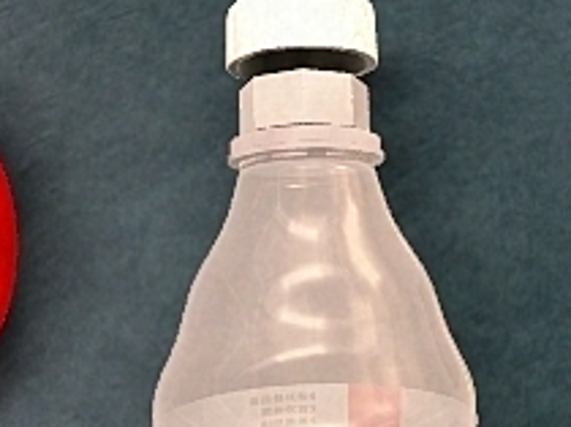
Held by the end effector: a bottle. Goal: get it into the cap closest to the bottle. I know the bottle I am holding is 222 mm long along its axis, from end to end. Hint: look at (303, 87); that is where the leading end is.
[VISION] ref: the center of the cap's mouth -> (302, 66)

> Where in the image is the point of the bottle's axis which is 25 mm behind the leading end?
(306, 204)
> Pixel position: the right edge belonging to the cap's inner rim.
(368, 65)
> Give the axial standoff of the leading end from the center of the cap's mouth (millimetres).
5.5
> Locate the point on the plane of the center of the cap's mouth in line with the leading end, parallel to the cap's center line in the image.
(302, 63)
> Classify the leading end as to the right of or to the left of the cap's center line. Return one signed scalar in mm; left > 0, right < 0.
-0.1
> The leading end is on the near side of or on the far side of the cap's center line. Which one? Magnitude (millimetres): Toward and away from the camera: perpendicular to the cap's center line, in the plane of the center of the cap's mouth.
Can't tell exactly from this view: probably between 9.0 mm to the near side and 1.0 mm to the far side. I'd look again from closer, or from another side.
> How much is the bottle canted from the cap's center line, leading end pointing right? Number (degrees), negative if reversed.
0
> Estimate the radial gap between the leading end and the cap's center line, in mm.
2.9
